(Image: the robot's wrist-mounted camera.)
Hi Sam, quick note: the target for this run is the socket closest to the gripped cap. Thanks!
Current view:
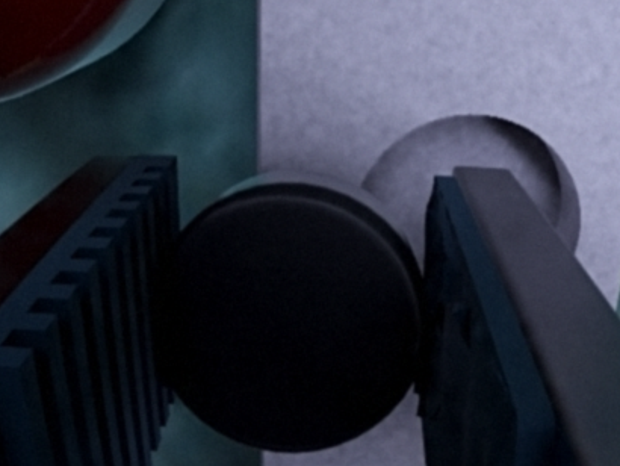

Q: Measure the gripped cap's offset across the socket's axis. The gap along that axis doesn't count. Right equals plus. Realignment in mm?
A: 19.5 mm

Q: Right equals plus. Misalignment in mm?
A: -19.5 mm

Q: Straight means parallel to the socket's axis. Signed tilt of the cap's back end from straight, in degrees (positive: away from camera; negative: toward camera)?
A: -12.3°

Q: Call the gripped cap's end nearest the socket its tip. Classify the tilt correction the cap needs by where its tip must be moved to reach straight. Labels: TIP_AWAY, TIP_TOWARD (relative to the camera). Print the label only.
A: TIP_TOWARD

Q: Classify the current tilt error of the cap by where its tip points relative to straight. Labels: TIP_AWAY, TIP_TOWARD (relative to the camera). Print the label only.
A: TIP_AWAY

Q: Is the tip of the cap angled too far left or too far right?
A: Too far left

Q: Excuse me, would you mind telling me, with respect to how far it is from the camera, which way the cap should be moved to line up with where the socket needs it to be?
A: Nearer the camera

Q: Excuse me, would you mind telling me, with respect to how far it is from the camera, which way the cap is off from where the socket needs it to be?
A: Too far from the camera
